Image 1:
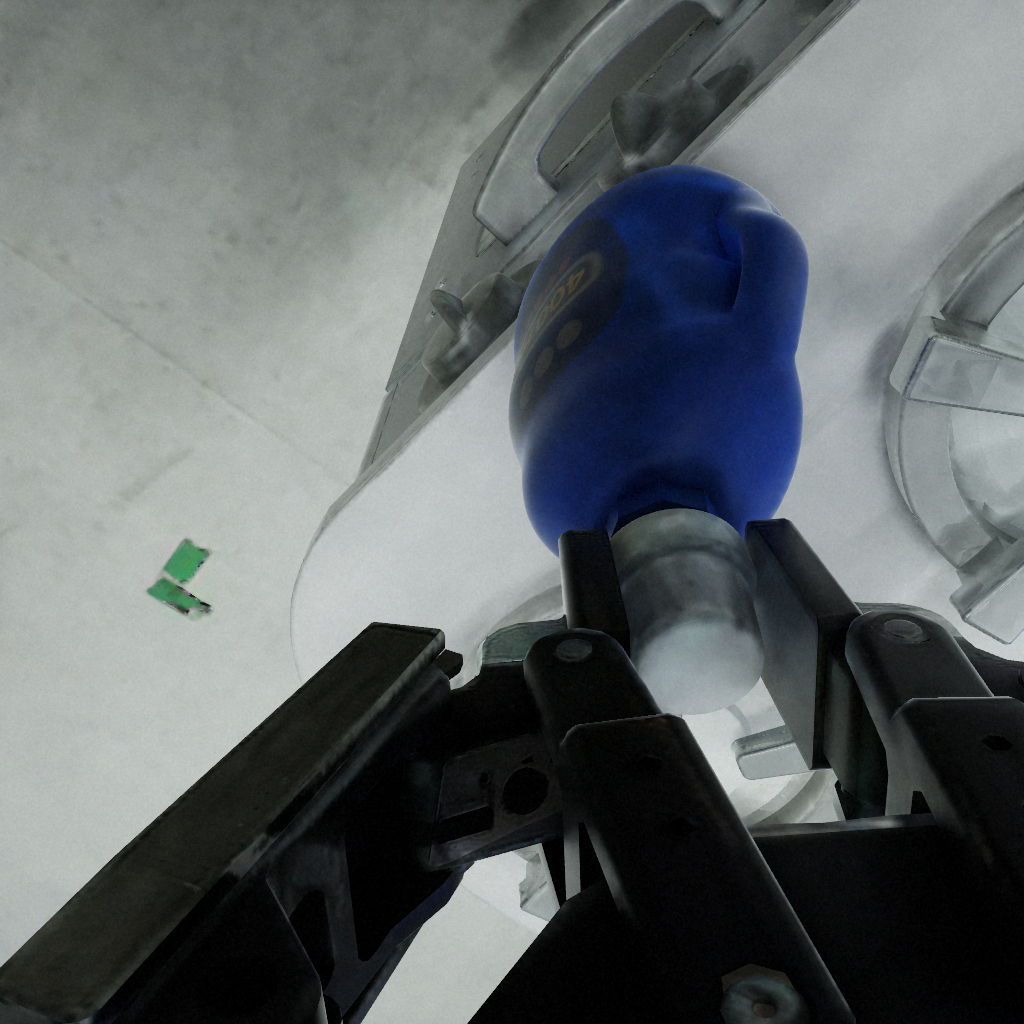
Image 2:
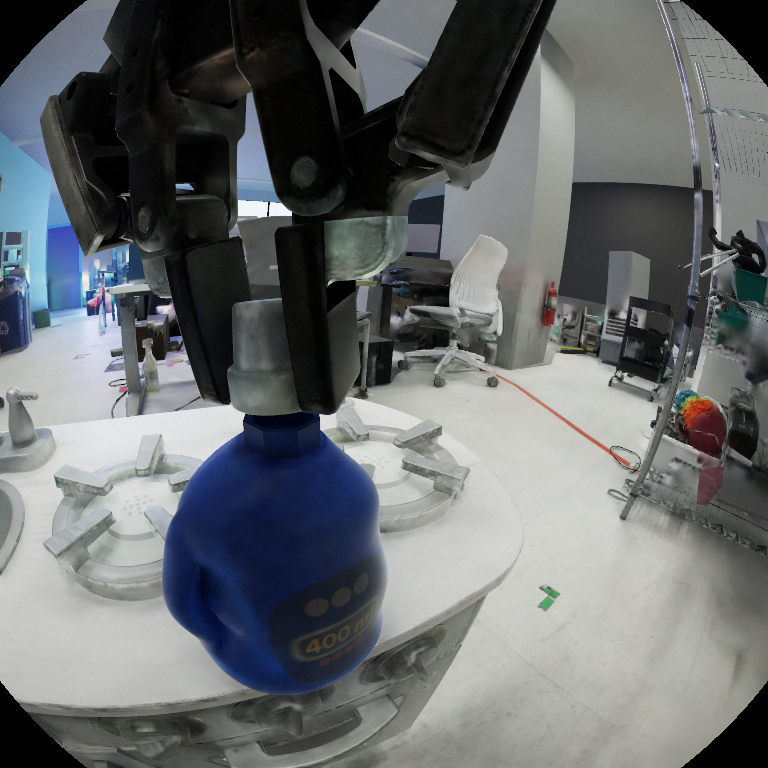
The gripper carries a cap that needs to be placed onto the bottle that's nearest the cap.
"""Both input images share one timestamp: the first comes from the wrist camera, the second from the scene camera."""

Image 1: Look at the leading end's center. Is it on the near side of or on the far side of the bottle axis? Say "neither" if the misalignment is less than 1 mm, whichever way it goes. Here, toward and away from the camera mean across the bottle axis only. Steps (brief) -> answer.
Image 1: leading end at (671, 571), bottle at (665, 552)
Image 2: leading end at (281, 398), bottle at (281, 413)
Let g be the gap along the axis, d the offset away from image 1's camera, and s the offset to the right in image 1
s ≈ 0.6 mm
In image 1 it looks 3.2 mm out along the axis: 0.57 g + 0.82 d = 3.2
In image 2 it looks 3.7 mm out along the axis: 0.92 g + 0.37 d + 0.16 s = 3.7
Solving: g = 3.3 mm, d = 1.6 mm
=> far side
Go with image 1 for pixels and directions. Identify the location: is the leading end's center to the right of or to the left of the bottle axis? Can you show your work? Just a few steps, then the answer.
Leading end at (671, 571), bottle at (665, 552)
Gap along the axis ≈ 3.3 mm
Pushed straight on, it lands at (670, 559)
Its miss has a component of 4.1 px right
Scale that way ≈ 6.26 px/mm
Offset = 4.1 / 6.26 = 0.7 mm
=> right
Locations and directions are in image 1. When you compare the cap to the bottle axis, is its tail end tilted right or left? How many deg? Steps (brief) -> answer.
Leading end at (671, 571)
20 mm back along its center line: (695, 651)
If it were straight, that would be at (680, 652)
The difference has a component of 14.7 px right
At about 7.03 px/mm, that's 14.7 / 7.03 = 2.1 mm
Its tail end leans asin(2.1 / 20) = 6° that way, so its leading end points left
=> 6° right
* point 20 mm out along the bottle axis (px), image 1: (673, 630)
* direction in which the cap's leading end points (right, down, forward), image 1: [-0.05, -0.53, 0.85]
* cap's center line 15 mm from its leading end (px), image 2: (275, 336)
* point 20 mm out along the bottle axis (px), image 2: (280, 331)
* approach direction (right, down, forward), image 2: [-0.08, 0.95, 0.31]
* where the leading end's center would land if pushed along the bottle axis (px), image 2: (281, 410)
